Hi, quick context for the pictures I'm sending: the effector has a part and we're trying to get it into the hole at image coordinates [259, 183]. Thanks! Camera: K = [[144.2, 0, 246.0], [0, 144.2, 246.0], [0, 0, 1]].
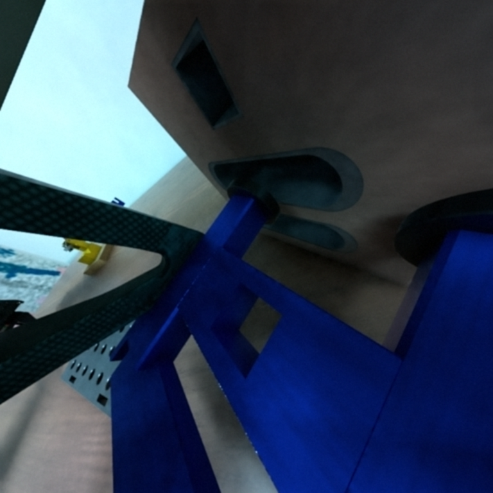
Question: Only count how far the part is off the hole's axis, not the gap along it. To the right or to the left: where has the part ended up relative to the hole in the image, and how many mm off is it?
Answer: To the right, 24.1 mm
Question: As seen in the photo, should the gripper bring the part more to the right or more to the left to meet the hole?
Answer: It should bring it more to the left.
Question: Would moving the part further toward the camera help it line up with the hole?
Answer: No
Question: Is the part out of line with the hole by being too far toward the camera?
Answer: Yes
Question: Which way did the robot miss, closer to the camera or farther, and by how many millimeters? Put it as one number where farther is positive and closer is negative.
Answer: -33.9 mm
